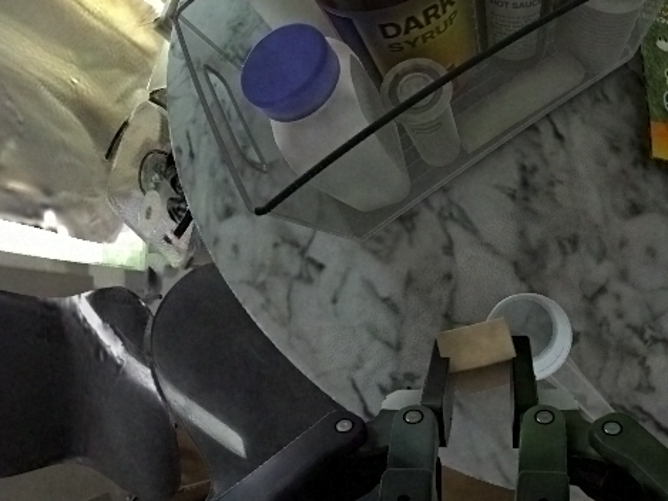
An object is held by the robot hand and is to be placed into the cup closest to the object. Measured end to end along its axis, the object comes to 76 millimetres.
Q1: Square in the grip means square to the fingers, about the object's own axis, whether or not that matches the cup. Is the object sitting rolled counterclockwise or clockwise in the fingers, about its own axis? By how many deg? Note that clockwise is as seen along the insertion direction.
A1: 14° counterclockwise
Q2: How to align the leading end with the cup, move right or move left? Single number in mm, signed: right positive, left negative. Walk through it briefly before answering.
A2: Leading end at (483, 375), cup at (527, 338)
Gap along the axis ≈ 4.8 mm
Pushed straight in, it lands at (483, 373)
Its miss has a component of 44.3 px left
Scale that way ≈ 1.93 px/mm
Offset = 44.3 / 1.93 = 23.0 mm
So: 23.0
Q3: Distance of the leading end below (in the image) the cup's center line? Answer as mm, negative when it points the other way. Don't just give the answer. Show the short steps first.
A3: Leading end at (483, 375), cup at (527, 338)
Gap along the axis ≈ 4.8 mm
Pushed straight in, it lands at (483, 373)
Its miss has a component of 35.0 px toward the bottom of the picture
Scale that way ≈ 1.87 px/mm
Offset = 35.0 / 1.87 = 18.7 mm
So: 18.7
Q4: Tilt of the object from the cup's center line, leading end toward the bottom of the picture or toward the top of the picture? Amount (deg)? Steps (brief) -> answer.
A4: Leading end at (483, 375)
50 mm back along its center line: (478, 358)
If it were straight, that would be at (478, 401)
The difference has a component of 40.6 px toward the top of the picture
At about 2.43 px/mm, that's 40.6 / 2.43 = 16.7 mm
Its back end leans asin(16.7 / 50) = 20° that way, so its leading end points toward the bottom of the picture
So: 20° down
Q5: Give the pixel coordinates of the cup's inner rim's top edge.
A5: (527, 295)
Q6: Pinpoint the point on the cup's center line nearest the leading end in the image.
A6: (528, 339)
